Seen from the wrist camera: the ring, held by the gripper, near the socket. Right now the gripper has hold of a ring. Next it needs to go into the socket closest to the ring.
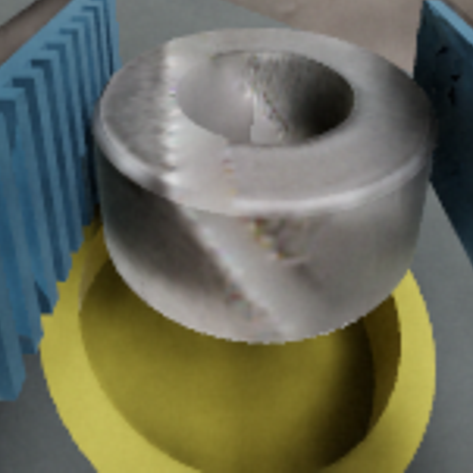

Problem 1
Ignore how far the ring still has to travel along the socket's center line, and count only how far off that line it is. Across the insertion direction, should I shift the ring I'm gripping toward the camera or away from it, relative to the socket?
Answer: I should shift it toward the camera.
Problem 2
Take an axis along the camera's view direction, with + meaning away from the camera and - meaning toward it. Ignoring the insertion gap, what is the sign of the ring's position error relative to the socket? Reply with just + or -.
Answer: +
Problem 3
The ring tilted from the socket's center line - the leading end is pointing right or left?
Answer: Right
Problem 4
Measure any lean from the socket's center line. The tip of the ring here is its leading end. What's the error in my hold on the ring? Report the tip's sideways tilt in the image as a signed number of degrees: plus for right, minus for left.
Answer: 12°
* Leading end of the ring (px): (260, 200)
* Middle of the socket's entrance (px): (245, 281)
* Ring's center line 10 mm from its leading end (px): (262, 141)
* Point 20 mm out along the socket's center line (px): (280, 172)
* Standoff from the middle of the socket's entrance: 8.2 mm
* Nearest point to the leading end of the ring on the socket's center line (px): (258, 240)
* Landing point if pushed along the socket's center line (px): (248, 240)
